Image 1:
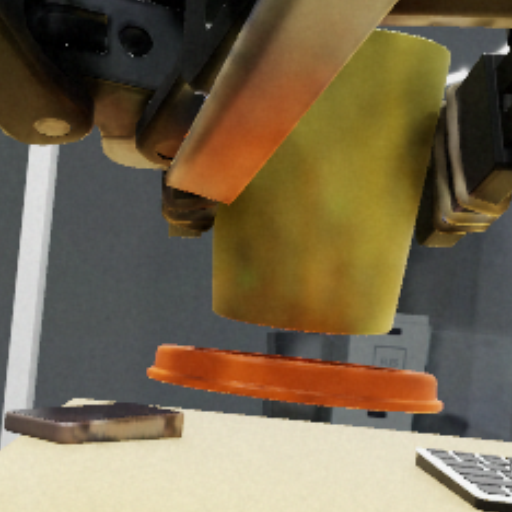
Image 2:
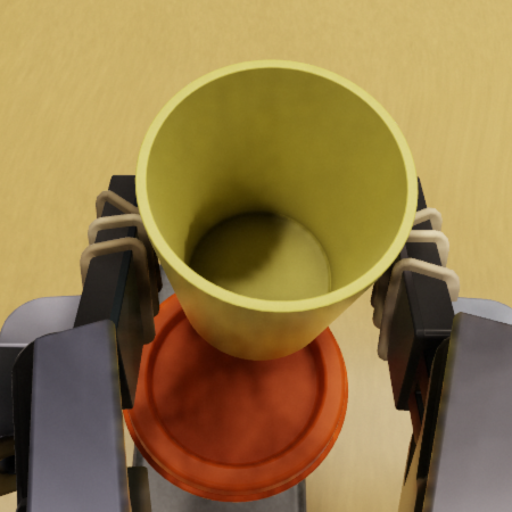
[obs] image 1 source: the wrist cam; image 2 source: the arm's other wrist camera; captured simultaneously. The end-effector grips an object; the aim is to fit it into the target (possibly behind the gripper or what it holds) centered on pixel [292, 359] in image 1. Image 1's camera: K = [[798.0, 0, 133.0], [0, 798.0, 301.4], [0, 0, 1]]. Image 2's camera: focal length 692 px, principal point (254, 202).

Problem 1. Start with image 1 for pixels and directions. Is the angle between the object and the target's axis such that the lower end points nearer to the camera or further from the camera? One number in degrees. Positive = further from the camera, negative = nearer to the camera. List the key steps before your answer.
Lower end at (299, 321)
30 mm back along its center line: (316, 174)
If it were straight, that would be at (312, 176)
The difference has a component of 4.1 px nearer to the camera
At about 1.01 px/mm, that's 4.1 / 1.01 = 4.1 mm
Its top leans asin(4.1 / 30) = 8° that way, so its lower end points further from the camera
Answer: 8
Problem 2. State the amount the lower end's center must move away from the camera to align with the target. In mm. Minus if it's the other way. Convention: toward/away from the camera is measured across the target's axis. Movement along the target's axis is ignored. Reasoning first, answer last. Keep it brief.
Image 1: lower end at (299, 321), target at (292, 359)
Image 2: lower end at (258, 282), target at (236, 373)
Let g be the gap along the axis, d the offset away from image 1's camera, and s the offset to the right in image 1
s ≈ 0.6 mm
In image 1 it looks 8.1 mm out along the axis: 1.0 g + 0.02 d = 8.1
In image 2 it looks 20.6 mm out along the axis: 0.33 g + 0.94 d - 0.1 s = 20.6
Solving: g = 7.7 mm, d = 19.3 mm
Answer: -19.3
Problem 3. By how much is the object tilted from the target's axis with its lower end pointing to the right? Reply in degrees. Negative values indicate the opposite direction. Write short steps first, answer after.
Lower end at (299, 321)
30 mm back along its center line: (316, 174)
If it were straight, that would be at (312, 176)
The difference has a component of 3.6 px to the right
At about 5.0 px/mm, that's 3.6 / 5.0 = 0.7 mm
Its top leans asin(0.7 / 30) = 1° that way, so its lower end points to the left
Answer: -1
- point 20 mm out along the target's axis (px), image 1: (302, 250)
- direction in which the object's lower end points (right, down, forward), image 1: [-0.09, 0.99, 0.10]
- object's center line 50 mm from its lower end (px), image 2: (275, 185)
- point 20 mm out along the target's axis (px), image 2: (240, 339)
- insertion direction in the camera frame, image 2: [-0.06, 0.54, 0.84]
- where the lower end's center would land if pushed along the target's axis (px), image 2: (256, 296)
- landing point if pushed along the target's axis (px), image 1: (296, 358)
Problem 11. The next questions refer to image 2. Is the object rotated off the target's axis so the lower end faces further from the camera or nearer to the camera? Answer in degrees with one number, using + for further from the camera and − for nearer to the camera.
8
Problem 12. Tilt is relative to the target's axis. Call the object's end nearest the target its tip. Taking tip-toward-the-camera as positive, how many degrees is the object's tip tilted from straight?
-8 degrees
